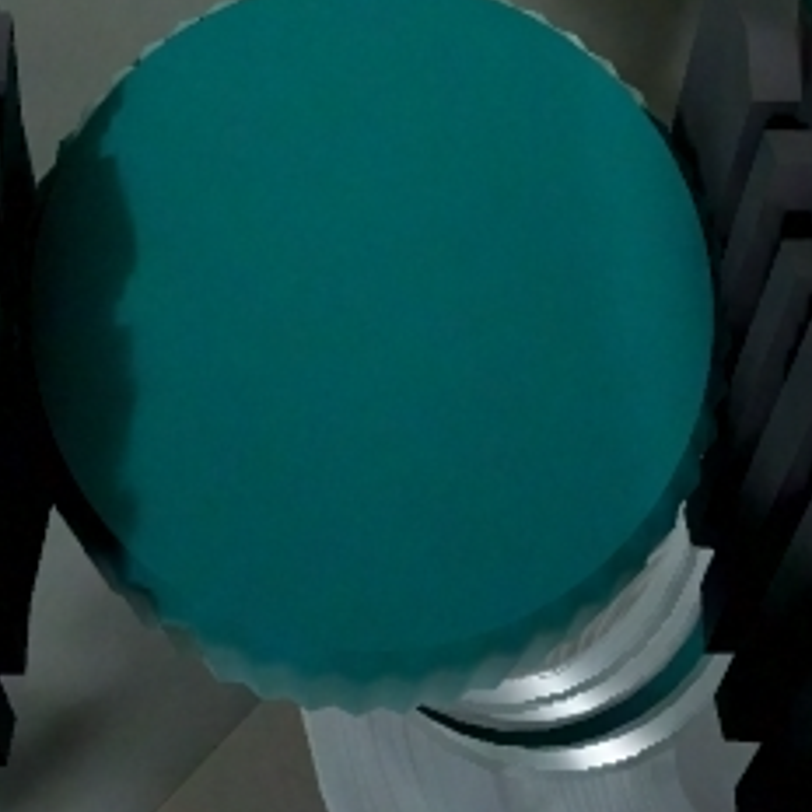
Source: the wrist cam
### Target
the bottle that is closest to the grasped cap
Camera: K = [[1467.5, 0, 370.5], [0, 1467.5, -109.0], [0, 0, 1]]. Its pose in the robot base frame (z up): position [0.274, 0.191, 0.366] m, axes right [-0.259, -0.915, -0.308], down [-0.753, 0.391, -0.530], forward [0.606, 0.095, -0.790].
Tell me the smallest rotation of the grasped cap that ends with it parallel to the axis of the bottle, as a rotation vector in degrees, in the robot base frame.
[-18, 6, 0]

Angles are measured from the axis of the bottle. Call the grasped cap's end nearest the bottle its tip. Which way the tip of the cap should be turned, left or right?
It should be turned to the right.

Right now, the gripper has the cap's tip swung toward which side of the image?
Left

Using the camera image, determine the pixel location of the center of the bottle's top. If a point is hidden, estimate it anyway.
(483, 461)

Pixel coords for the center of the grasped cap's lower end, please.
(366, 350)

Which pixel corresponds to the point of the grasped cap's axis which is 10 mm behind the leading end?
(371, 285)

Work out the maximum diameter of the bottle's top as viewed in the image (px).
467 px

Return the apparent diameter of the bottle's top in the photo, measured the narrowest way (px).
429 px

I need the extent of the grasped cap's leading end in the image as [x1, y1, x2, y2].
[44, 61, 687, 717]

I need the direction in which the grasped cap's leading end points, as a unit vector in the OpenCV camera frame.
[-0.02, 0.55, 0.84]

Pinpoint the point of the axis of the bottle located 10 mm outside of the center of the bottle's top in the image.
(440, 422)

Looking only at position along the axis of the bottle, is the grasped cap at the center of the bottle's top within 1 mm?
No

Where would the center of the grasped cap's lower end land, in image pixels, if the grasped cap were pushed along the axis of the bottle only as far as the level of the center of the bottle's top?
(489, 461)

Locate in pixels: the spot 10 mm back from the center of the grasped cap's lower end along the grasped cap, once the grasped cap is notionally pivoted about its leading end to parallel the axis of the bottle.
(296, 286)

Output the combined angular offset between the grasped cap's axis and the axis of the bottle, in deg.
19 degrees
